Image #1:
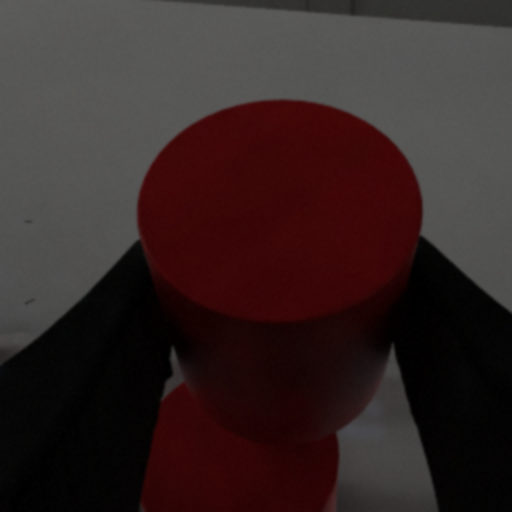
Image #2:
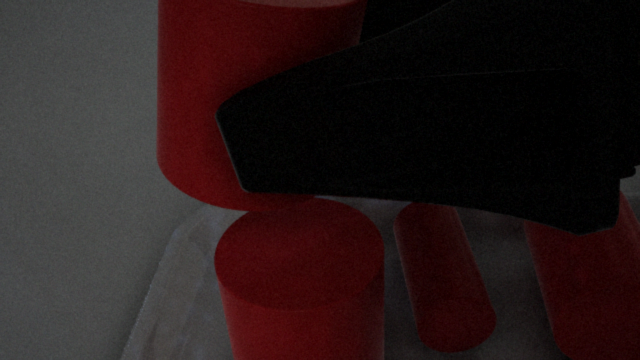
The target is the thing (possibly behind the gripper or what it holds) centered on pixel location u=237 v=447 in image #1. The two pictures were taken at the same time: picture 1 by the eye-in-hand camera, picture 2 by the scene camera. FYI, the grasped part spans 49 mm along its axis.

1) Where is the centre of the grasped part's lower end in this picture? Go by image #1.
[283, 338]
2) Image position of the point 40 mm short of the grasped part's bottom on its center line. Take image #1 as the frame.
[280, 227]
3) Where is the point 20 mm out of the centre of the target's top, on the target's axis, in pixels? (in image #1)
[231, 393]
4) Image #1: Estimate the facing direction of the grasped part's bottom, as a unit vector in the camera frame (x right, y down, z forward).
[0.01, 0.67, 0.74]
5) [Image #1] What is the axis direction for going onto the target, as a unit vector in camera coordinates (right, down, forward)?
[0.01, 0.81, 0.59]
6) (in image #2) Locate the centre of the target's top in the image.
[298, 247]
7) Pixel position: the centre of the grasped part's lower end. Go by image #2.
[246, 157]
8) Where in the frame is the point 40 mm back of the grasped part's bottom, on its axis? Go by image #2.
[262, 8]
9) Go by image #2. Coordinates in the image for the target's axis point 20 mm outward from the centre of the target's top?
[292, 186]
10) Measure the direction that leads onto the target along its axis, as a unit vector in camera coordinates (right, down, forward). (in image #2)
[0.06, 0.81, 0.58]
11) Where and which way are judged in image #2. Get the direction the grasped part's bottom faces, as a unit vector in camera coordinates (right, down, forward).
[-0.15, 0.81, 0.57]
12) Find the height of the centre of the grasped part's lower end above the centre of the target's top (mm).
22.5 mm
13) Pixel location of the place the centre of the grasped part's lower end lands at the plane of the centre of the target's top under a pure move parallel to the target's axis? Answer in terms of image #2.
[256, 225]
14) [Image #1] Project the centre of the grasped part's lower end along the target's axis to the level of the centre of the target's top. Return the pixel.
[284, 399]
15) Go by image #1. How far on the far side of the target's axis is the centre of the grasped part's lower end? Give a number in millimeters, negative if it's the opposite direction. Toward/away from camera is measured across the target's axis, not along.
10.9
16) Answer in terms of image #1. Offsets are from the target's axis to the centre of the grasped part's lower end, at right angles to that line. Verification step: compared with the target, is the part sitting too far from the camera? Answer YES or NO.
YES
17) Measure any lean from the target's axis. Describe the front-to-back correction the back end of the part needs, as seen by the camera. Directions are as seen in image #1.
Leaning away from the camera
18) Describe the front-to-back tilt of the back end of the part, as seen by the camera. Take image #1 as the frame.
Leaning toward the camera
